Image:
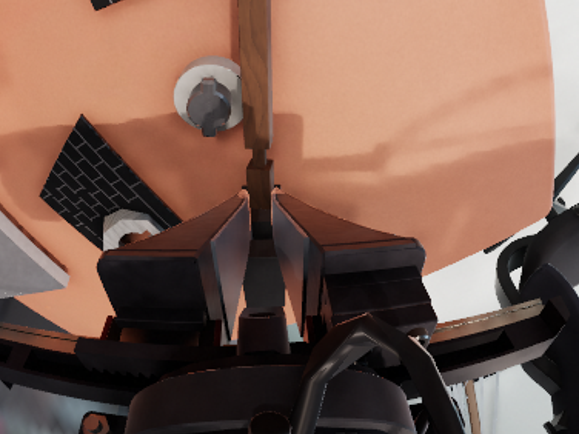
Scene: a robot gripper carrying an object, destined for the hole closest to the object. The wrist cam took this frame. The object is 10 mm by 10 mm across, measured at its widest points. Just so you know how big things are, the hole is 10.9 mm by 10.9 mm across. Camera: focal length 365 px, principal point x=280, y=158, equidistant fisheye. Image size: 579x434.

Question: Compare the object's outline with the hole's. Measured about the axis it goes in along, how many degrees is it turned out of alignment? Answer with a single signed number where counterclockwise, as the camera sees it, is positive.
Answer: -10 degrees
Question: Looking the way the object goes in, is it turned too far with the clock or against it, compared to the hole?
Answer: With it
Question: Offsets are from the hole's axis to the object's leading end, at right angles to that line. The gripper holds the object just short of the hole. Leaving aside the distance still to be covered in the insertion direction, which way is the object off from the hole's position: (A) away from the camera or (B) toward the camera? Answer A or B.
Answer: A
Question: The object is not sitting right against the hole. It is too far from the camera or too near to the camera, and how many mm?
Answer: Too far from the camera, by 3 mm.
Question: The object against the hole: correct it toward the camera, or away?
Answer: toward the camera
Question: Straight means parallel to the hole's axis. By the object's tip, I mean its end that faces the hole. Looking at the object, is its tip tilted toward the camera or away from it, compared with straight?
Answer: toward
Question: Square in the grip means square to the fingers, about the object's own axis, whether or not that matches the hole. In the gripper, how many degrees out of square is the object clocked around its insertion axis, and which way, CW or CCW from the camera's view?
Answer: 11° CW
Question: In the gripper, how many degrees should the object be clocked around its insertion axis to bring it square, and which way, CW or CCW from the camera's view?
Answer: 11° CCW
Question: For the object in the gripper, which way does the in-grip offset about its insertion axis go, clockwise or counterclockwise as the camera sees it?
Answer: clockwise
